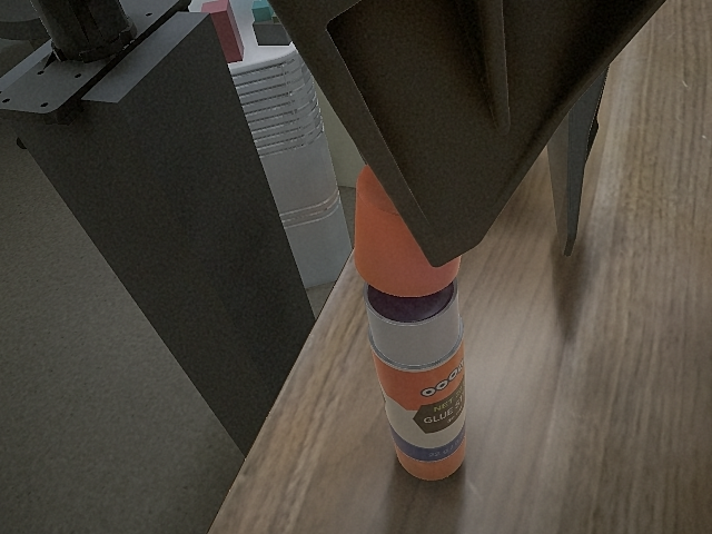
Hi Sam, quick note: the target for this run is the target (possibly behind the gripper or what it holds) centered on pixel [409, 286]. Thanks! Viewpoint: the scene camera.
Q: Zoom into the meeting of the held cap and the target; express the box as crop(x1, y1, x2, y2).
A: crop(330, 150, 530, 350)
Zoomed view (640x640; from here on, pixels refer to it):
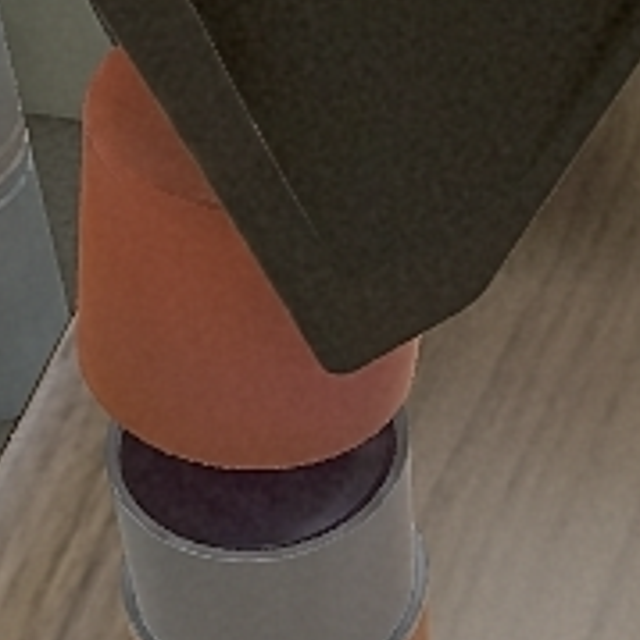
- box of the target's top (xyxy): [104, 323, 410, 560]
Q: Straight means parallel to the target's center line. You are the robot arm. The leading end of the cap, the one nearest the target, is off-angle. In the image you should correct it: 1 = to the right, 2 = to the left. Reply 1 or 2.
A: 1
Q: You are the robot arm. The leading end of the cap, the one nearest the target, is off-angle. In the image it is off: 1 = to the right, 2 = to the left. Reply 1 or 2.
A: 2
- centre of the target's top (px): [255, 435]
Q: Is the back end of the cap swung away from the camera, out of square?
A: Yes
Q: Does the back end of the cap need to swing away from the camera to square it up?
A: No
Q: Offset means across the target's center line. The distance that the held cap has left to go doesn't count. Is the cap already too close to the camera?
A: No
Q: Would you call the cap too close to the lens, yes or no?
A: No
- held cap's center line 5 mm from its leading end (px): [249, 300]
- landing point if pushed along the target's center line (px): [249, 386]
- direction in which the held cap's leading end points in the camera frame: [-0.01, 0.71, 0.71]
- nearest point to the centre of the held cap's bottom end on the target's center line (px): [249, 395]
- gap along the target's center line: 5.0 mm
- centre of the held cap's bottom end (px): [244, 346]
